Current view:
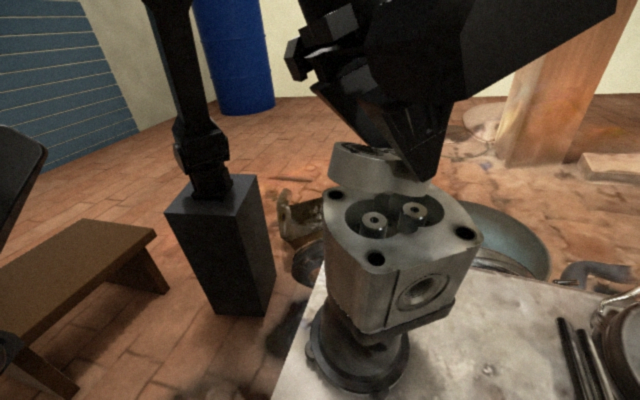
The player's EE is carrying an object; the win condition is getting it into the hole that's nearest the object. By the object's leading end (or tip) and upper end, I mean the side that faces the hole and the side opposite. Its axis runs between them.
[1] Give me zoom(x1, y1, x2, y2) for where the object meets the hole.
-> zoom(280, 90, 500, 310)
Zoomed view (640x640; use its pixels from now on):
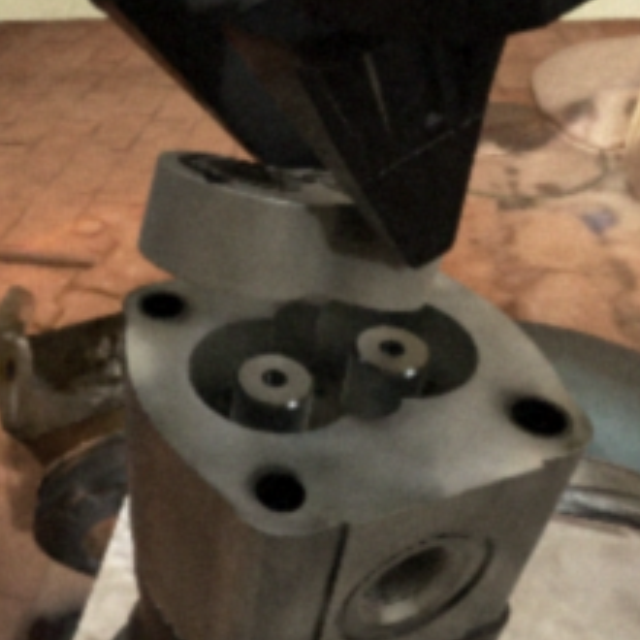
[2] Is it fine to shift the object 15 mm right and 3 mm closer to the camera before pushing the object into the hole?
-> Not yet. Swing the object's upper end 8° left and 19° closer to the camera, pivoting on its leading end. Then make that move, and slide it straight in.
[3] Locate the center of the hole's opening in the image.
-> (333,356)
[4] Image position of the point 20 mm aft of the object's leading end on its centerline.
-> (308,192)
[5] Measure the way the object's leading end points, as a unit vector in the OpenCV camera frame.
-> [-0.21, 0.90, 0.37]
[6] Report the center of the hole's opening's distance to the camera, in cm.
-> 20.2 cm
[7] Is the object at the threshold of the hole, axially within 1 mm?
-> No
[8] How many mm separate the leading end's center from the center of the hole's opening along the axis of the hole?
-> 21 mm
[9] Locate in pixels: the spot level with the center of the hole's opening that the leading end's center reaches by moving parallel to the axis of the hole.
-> (274,339)
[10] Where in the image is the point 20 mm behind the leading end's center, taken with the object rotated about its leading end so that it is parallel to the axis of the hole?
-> (293,199)
